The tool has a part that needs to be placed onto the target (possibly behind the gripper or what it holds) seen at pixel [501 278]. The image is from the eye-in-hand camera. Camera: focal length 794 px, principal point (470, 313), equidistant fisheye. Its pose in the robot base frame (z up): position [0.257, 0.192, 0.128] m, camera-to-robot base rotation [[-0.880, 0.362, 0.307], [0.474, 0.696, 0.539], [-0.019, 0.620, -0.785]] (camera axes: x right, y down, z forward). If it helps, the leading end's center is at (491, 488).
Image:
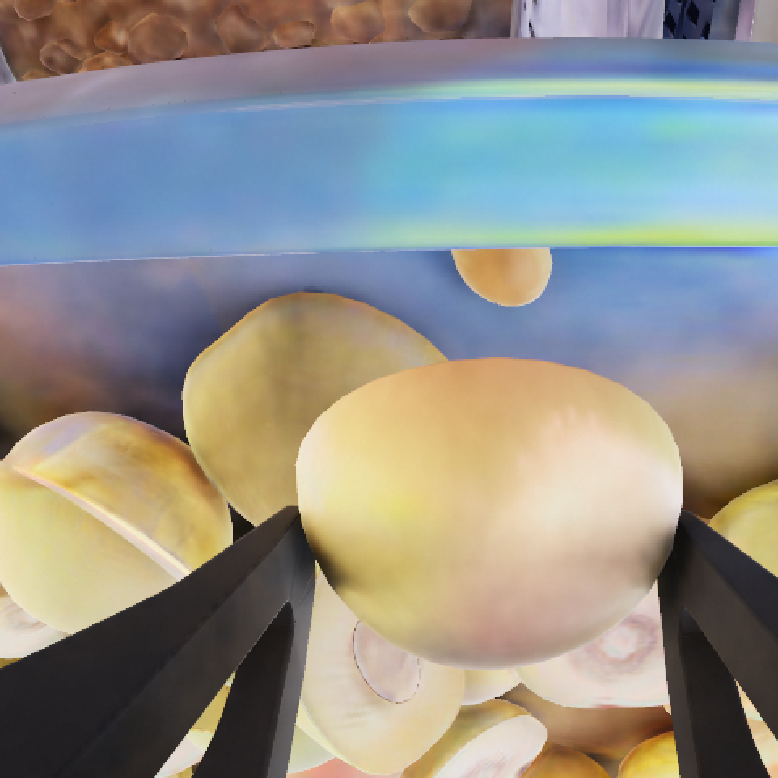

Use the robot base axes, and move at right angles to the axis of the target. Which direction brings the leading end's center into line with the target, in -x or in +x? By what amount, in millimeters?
-x, 3.5 mm

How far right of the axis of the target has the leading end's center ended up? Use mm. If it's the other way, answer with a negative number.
-2.0

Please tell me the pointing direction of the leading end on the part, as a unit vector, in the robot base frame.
[-0.04, -0.07, -1.00]

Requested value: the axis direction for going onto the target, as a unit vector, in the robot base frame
[0.00, 0.00, -1.00]

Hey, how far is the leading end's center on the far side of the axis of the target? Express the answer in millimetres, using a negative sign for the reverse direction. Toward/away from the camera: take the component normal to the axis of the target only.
3.9

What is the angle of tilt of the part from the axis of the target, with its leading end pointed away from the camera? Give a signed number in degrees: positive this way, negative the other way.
-5

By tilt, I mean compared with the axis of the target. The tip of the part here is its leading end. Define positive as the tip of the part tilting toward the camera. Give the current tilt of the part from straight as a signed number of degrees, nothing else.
5

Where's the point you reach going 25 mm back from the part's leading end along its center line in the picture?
(490, 648)

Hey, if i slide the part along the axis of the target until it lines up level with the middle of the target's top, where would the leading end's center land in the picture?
(491, 295)
